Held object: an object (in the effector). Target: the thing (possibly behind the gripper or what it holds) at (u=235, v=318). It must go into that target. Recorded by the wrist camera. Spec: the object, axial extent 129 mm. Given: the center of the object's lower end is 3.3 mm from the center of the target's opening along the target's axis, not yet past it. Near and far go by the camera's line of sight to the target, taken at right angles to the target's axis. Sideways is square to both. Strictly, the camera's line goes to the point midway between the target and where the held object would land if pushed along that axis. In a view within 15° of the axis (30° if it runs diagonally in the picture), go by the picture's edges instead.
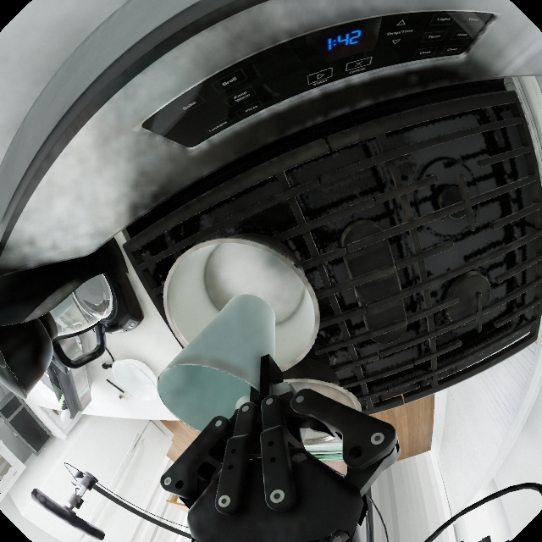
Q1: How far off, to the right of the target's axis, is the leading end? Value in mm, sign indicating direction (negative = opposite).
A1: 13.0
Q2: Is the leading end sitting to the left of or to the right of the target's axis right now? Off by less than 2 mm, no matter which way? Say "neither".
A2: right
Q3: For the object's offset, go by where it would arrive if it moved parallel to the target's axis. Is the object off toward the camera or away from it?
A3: toward
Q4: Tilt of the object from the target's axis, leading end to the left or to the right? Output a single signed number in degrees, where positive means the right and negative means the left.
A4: -1
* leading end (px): (250, 315)
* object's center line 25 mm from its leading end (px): (245, 328)
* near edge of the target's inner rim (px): (266, 251)
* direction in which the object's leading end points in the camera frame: [0.14, -0.37, 0.92]
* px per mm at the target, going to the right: 0.9
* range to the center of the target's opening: 28.8 cm
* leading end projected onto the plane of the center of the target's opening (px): (250, 313)
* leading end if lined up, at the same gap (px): (235, 320)
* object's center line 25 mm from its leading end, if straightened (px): (244, 327)
